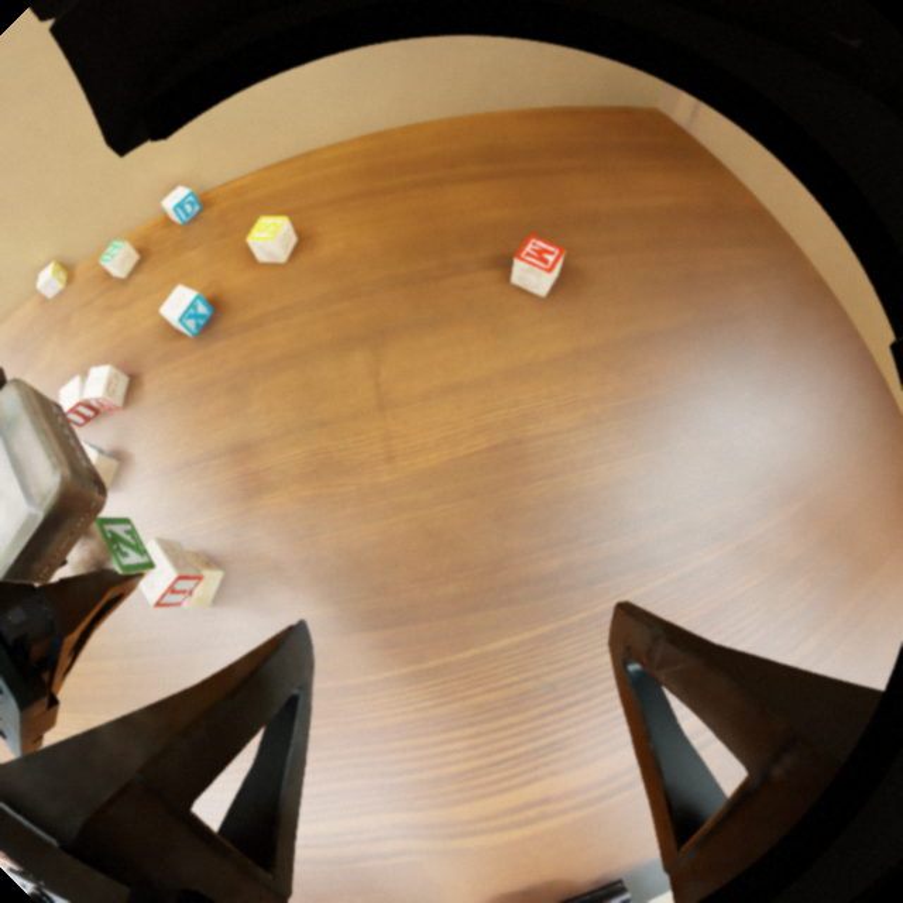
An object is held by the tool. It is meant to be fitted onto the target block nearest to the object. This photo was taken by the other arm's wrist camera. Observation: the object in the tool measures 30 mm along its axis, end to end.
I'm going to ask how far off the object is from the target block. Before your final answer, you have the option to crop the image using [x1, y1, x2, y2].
[30, 420, 240, 630]
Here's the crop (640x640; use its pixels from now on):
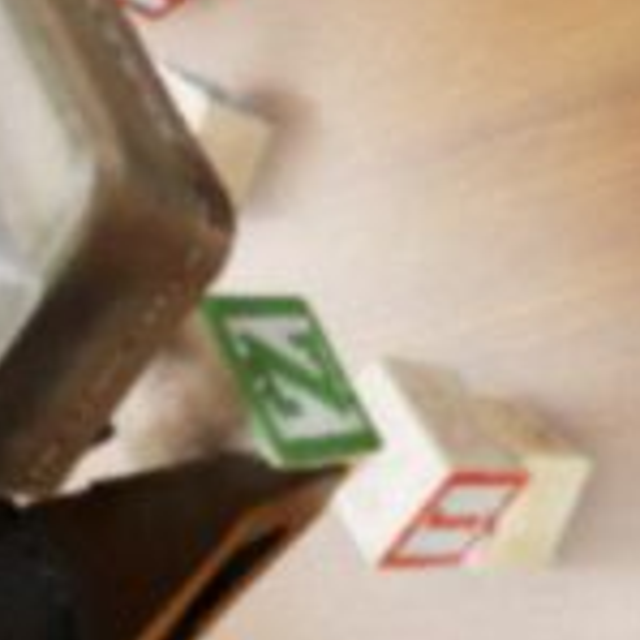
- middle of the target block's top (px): (371, 461)
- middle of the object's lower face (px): (294, 417)
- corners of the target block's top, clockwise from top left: (374, 352), (452, 473), (372, 570), (298, 449)
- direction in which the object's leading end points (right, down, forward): [-0.09, 0.15, 0.98]
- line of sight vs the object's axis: 39°
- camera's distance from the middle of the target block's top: 27.3 cm
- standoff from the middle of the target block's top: 31.6 mm
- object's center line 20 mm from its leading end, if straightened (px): (215, 408)
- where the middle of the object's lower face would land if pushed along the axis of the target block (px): (402, 429)
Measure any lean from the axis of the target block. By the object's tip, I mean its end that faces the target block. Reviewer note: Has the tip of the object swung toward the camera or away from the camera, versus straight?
The tip has swung 6° away from the camera.
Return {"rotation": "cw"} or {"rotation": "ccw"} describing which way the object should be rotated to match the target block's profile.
{"rotation": "ccw"}
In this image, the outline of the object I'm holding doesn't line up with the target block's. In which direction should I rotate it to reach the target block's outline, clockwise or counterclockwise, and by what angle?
Counterclockwise, 9°.
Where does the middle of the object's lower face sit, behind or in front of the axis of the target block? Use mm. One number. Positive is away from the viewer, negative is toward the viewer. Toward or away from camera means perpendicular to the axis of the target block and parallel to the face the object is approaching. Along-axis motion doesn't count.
-8.2
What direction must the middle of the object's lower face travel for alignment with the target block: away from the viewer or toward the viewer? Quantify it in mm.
8.2 mm away
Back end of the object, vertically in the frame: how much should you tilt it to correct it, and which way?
7°, up
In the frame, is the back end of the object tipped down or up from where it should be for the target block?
down
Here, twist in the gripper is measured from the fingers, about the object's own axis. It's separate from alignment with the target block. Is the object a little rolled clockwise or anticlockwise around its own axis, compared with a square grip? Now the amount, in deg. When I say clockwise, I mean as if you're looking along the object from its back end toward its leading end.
9° clockwise
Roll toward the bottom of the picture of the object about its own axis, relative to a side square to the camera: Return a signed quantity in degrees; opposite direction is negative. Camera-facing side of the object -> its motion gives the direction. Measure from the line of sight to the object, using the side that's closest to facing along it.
-27
